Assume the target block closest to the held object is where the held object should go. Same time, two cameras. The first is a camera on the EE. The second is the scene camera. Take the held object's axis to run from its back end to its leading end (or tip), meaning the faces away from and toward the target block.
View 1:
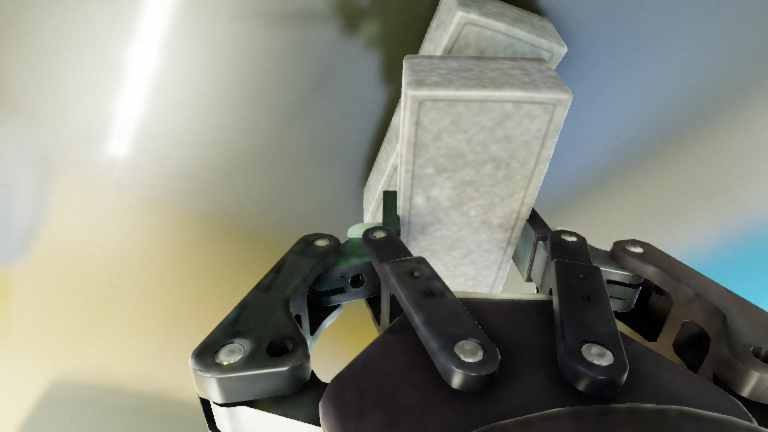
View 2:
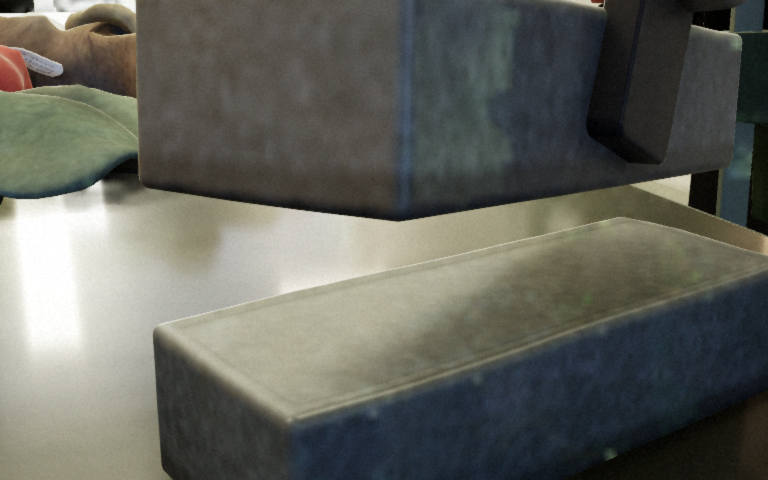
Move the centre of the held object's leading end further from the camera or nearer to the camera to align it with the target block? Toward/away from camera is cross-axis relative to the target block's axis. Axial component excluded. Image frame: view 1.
nearer

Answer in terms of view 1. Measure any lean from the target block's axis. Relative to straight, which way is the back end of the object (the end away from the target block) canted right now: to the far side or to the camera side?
Camera side

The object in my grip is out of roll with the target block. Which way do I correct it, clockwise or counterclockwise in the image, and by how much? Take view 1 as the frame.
Clockwise, by 17°.

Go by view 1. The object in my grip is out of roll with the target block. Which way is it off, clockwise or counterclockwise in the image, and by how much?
Counterclockwise, by 17°.

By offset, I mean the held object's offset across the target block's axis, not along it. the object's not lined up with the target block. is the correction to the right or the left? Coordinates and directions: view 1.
to the right

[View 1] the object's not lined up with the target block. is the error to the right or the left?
to the left

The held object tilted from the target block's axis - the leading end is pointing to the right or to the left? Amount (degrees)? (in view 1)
0°
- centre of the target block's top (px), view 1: (445, 155)
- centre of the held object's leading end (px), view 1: (449, 194)
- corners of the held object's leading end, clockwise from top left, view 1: (403, 52), (546, 56), (477, 281), (391, 278)
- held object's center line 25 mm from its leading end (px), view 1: (456, 233)
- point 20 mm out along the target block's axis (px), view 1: (450, 184)
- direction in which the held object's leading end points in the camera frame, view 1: [0.02, -0.68, 0.73]
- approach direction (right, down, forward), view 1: [-0.02, -0.76, 0.66]
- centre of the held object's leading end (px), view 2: (494, 178)
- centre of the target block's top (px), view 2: (503, 287)
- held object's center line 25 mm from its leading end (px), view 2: (500, 40)
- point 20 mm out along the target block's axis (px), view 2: (505, 186)
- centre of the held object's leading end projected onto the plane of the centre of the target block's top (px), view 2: (491, 293)
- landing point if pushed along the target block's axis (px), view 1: (443, 162)

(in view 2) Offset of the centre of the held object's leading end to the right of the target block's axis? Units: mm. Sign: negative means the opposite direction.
-2
